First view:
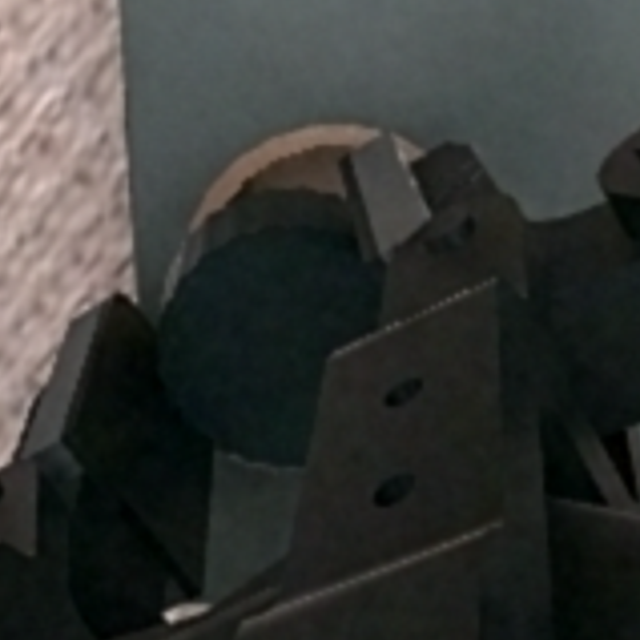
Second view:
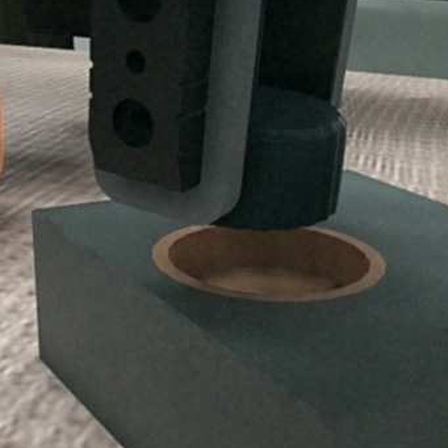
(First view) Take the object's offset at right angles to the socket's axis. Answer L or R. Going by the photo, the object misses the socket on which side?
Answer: L
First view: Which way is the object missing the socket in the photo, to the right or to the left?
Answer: It's missing it to the left.
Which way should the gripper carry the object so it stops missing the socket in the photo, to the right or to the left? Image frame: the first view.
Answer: It should carry it to the right.
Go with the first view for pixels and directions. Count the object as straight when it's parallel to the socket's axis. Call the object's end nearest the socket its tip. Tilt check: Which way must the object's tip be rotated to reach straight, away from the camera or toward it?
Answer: The tip must be rotated 5° away from the camera.
